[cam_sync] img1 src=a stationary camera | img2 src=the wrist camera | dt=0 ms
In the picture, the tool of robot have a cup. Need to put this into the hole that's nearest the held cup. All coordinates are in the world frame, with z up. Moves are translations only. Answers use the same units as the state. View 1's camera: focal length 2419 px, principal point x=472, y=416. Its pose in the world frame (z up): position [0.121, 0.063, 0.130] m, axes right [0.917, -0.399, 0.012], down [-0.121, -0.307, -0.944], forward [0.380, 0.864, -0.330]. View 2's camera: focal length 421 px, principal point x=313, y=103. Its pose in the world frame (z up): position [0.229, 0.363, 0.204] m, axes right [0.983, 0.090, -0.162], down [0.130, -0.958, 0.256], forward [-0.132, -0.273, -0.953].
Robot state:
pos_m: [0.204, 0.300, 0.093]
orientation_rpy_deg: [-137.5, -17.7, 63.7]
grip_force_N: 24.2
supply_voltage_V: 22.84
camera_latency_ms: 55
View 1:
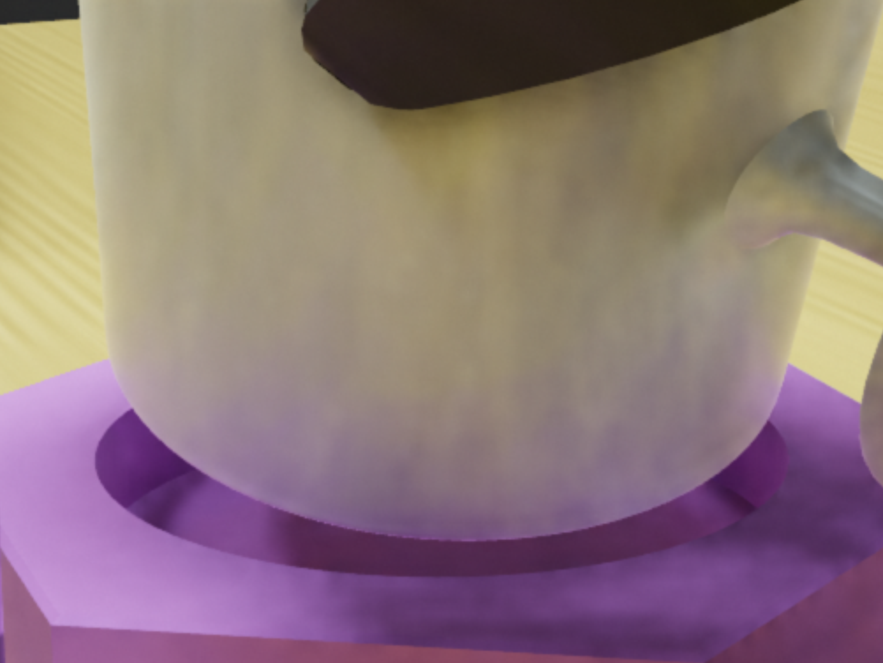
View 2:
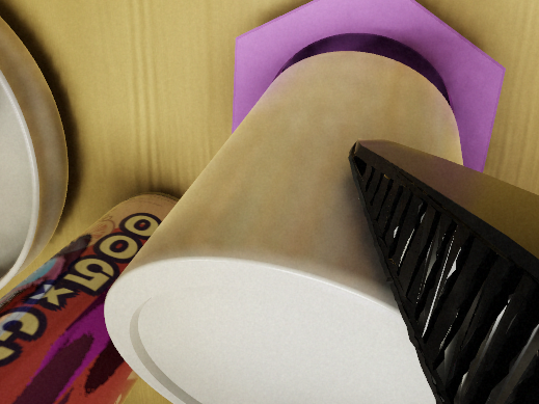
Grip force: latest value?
24.2 N

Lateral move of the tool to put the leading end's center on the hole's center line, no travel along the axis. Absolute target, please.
[0.204, 0.300, 0.093]

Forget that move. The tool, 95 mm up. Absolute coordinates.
[0.204, 0.300, 0.188]
